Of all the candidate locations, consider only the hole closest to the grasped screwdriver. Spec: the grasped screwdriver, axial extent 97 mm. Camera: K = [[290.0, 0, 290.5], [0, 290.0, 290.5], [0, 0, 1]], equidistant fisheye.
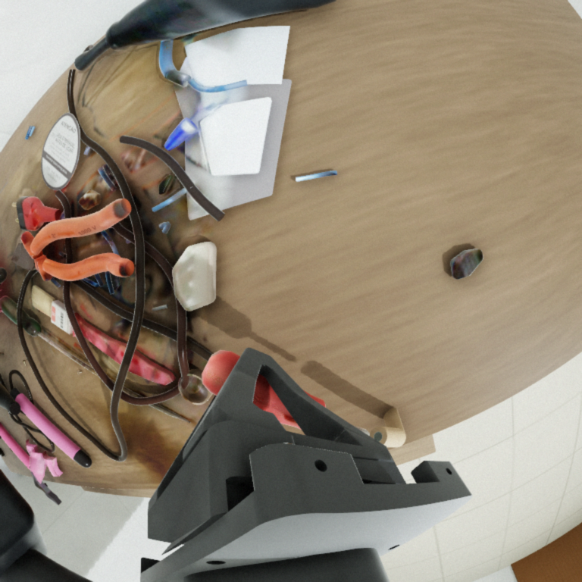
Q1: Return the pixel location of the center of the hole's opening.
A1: (378, 436)
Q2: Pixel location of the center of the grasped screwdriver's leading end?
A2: (369, 434)
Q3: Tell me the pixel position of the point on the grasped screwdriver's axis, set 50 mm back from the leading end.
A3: (292, 404)
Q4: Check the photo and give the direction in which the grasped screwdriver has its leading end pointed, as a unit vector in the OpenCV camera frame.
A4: [0.86, 0.48, 0.16]
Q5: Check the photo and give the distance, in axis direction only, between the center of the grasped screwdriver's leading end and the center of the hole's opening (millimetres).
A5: 5.6 mm
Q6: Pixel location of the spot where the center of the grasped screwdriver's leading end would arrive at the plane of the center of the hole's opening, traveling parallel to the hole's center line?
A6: (374, 435)
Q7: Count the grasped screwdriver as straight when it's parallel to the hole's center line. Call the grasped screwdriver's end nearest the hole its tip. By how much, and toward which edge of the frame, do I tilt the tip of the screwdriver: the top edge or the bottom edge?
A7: 12° toward the top edge
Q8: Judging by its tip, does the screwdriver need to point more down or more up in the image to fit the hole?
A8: up
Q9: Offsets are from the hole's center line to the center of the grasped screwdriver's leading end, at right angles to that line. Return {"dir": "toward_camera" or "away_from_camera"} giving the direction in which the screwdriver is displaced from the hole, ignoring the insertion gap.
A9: {"dir": "away_from_camera"}
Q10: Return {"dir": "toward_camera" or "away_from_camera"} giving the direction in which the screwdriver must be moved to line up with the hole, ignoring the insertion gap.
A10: {"dir": "toward_camera"}
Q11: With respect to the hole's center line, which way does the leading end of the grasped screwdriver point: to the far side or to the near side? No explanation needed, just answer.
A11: near side
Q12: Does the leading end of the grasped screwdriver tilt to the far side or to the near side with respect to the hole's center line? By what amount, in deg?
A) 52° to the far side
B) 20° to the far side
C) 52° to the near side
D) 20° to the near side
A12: D
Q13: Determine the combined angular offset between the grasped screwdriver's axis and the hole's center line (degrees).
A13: 24°
